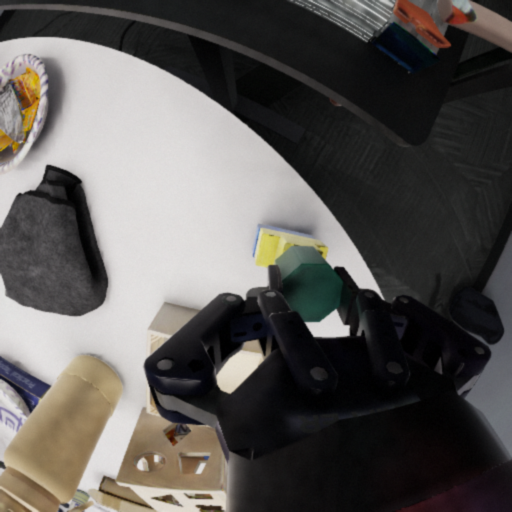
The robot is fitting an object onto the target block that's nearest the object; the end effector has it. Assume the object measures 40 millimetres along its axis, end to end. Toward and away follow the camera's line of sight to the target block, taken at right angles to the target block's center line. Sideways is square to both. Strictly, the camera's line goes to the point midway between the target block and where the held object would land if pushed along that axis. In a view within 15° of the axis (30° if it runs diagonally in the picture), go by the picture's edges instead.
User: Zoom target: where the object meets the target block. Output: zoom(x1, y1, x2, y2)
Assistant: zoom(250, 200, 350, 300)
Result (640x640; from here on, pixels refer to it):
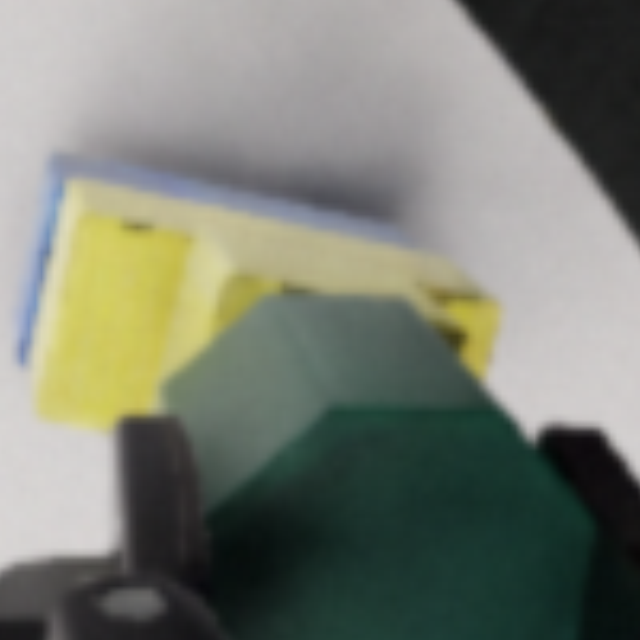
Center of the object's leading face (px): (318, 455)
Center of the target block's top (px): (317, 420)
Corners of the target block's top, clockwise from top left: (226, 269), (474, 328), (400, 560), (159, 511)
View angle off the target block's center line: 22 degrees
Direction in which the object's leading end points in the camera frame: [-0.01, -0.28, 0.96]
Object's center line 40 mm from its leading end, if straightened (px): (402, 603)
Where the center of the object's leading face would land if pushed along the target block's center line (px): (300, 423)
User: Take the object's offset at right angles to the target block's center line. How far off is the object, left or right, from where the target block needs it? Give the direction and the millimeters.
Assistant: 1.9 mm left
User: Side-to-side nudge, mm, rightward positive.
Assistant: 1.9 mm
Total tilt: 1 degree
